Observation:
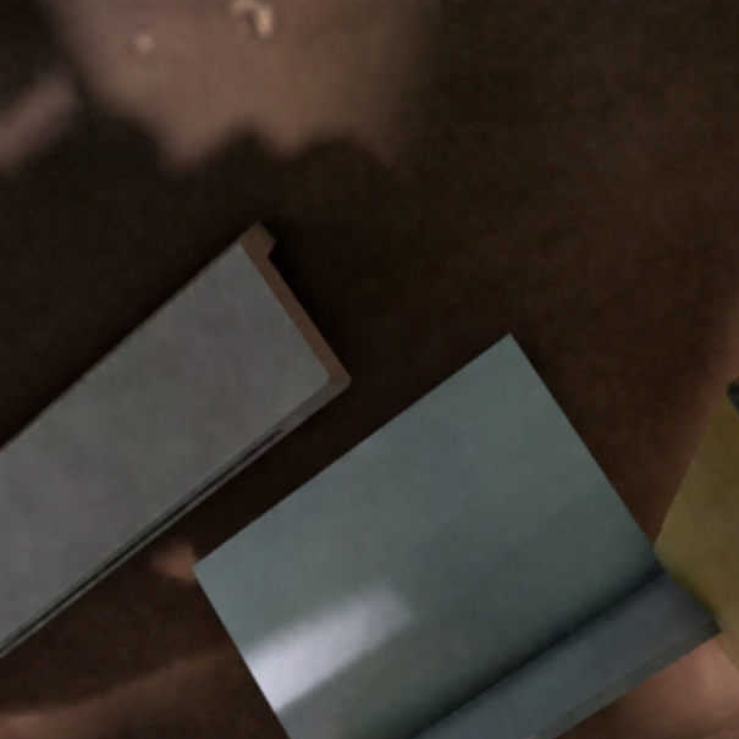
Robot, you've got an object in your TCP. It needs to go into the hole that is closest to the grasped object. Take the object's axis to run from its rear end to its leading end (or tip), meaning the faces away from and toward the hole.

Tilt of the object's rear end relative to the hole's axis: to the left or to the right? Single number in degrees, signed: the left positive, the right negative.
-2

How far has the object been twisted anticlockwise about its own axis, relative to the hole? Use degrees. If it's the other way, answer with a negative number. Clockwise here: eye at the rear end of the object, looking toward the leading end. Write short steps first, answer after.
Across its leading end, its midline runs from (192,566) to (510,333)
Matched to the hole, that would run from (200,562) to (509,332)
So it's rolled about 5° clockwise
So: -5

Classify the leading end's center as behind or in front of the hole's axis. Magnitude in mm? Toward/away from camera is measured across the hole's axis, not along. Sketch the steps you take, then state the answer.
Leading end at (345,454), hole at (129,549)
Gap along the axis ≈ 6.5 mm
Pushed straight in, it lands at (320,416)
Its miss has a component of 13.3 px toward the viewer
Scale that way ≈ 1.56 px/mm
Offset = 13.3 / 1.56 = 8.5 mm
So: in front, 8.5 mm

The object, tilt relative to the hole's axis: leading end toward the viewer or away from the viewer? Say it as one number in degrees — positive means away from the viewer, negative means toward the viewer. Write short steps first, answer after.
If it were straight, the object would be seen about 81° from end-on
It's seen about 86° from end-on
Its rear end leans 86 - 81 = 5° away from the viewer, so its leading end points toward the viewer
So: -5

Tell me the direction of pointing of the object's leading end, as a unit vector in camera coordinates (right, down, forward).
[-0.58, -0.81, 0.11]

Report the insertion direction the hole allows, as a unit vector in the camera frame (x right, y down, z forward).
[-0.56, -0.80, 0.20]

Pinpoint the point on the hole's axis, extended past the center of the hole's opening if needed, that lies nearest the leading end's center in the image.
(151,589)

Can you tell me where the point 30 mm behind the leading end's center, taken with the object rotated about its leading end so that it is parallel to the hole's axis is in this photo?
(472,645)
